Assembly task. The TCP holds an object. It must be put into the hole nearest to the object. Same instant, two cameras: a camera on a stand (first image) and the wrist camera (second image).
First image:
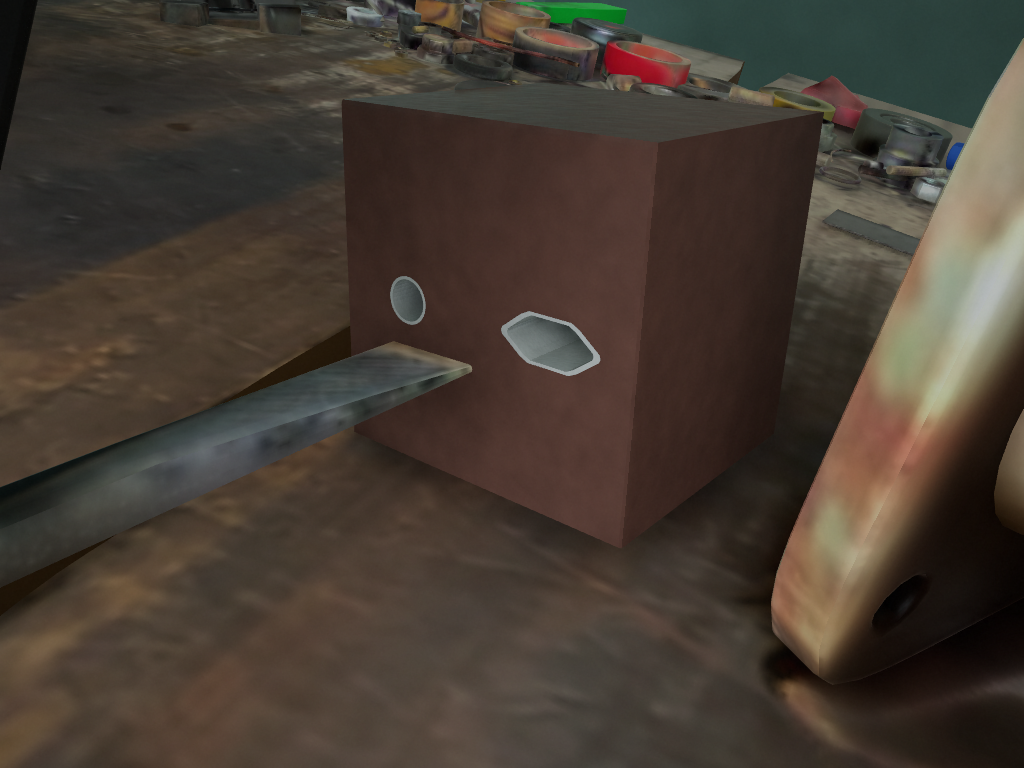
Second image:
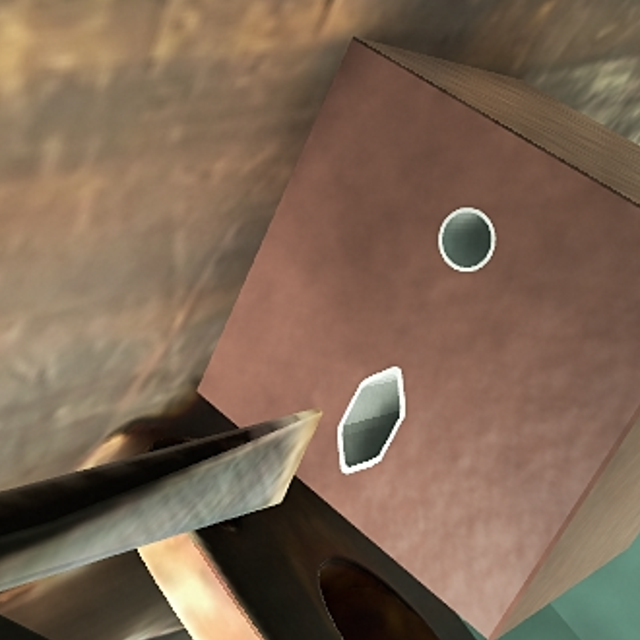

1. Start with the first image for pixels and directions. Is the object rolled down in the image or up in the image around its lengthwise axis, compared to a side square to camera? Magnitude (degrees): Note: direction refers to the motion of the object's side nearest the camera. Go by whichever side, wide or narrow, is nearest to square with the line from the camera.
Down, 29.5°
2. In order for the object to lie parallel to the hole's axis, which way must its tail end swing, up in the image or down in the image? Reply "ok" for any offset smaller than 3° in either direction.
ok
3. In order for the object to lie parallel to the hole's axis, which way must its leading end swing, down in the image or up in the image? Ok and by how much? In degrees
Down, 1.5°
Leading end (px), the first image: (430, 356)
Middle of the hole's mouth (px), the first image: (548, 343)
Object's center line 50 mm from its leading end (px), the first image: (124, 484)
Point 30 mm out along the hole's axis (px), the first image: (427, 394)
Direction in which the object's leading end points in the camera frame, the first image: [0.62, -0.31, 0.72]
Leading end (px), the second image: (298, 456)
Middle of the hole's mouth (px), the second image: (370, 421)
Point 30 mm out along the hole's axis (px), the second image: (256, 452)
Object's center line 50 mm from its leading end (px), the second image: (6, 539)
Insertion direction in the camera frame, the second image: [0.58, -0.11, 0.81]
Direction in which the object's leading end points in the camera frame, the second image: [0.60, -0.12, 0.79]
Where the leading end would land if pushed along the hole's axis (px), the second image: (397, 427)
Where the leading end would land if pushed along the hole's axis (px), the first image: (540, 314)
